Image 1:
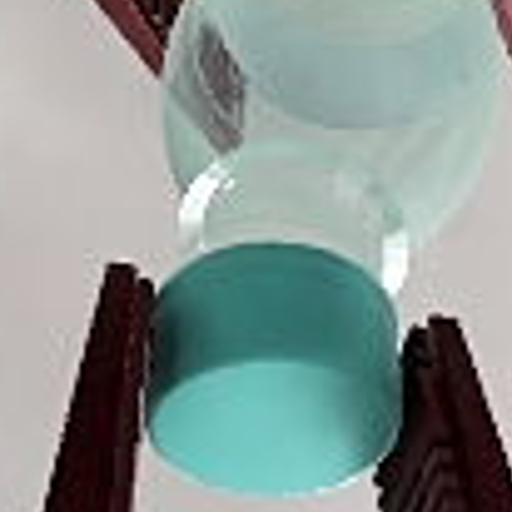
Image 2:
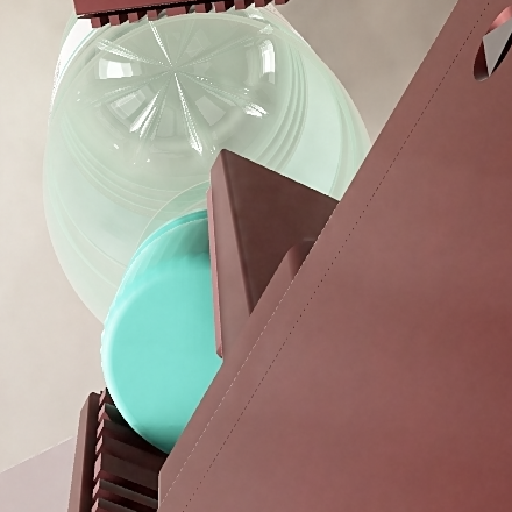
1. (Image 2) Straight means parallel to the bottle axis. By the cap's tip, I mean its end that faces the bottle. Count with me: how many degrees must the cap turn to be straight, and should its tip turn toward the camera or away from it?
2.1 degrees, away from the camera.

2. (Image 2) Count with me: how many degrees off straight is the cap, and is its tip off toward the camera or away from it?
2.1 degrees, toward the camera.

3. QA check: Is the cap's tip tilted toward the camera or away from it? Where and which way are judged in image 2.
The tip is tilted 2.1° toward the camera.

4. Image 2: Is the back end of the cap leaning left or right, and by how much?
Left, 14.1°

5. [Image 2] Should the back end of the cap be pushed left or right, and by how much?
Right, 14.1°

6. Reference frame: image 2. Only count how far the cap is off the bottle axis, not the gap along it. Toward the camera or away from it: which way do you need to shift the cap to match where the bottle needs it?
Away

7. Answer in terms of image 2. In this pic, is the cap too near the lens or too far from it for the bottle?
Too near

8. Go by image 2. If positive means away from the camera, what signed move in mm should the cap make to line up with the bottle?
+1.4 mm

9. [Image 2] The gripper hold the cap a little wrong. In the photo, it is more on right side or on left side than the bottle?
Left side

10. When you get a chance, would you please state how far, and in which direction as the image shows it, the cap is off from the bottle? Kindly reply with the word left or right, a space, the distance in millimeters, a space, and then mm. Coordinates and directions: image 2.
left 1.9 mm

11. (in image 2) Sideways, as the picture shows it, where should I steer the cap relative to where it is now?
Further right
